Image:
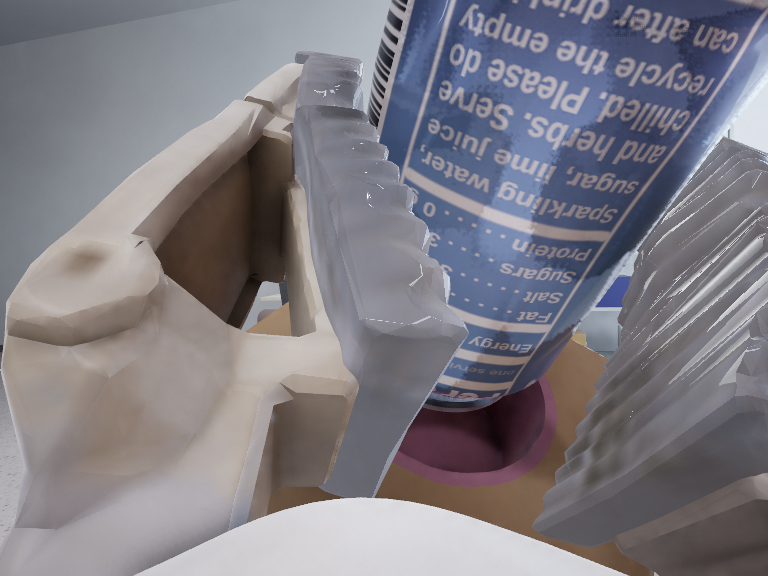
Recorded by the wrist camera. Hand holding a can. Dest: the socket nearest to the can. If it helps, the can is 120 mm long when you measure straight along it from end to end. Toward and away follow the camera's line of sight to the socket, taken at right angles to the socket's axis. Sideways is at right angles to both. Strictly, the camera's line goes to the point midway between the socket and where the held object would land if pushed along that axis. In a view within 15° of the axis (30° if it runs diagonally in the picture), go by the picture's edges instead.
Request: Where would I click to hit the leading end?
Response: [430, 336]
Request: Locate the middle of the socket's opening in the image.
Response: [443, 371]
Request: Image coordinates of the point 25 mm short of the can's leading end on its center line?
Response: [457, 273]
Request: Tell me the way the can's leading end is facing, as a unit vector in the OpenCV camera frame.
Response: [-0.23, 0.75, 0.62]
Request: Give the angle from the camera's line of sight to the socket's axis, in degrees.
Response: 44°
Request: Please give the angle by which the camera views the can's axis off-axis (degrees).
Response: 48°
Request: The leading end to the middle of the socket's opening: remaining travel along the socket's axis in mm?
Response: 13 mm
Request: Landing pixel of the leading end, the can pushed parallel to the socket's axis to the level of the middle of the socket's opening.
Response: [419, 364]
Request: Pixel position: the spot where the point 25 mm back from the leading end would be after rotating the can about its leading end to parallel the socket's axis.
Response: [456, 273]
